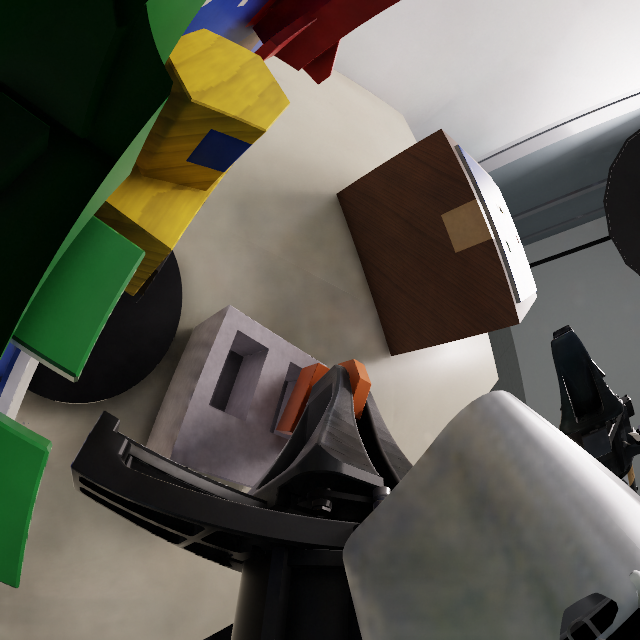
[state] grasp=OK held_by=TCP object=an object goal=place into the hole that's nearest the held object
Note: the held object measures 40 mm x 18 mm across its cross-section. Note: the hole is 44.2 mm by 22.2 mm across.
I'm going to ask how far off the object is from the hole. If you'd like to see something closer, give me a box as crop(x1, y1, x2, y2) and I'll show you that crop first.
crop(240, 280, 480, 520)
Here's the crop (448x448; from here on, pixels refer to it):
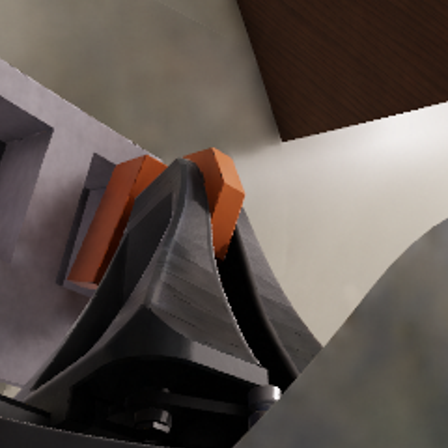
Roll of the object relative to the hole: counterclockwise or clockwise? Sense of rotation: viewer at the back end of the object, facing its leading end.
clockwise
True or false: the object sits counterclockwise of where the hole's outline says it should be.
False.
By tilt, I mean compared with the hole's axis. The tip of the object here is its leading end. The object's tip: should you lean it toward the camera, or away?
toward
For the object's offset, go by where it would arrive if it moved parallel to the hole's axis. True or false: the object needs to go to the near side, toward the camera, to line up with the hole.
True
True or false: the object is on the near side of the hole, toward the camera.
False
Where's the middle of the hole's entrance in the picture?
[102, 228]
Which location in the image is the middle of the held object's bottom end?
[116, 233]
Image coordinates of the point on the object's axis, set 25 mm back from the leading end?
[153, 229]
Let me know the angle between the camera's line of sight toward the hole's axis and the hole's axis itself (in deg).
38
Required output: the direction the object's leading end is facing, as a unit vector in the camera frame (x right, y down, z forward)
[-0.46, 0.28, 0.85]
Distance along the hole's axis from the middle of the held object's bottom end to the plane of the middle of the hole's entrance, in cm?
0.48 cm
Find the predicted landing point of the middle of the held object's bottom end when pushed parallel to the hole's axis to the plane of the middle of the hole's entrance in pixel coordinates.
[106, 234]
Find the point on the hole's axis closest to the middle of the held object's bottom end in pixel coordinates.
[111, 227]
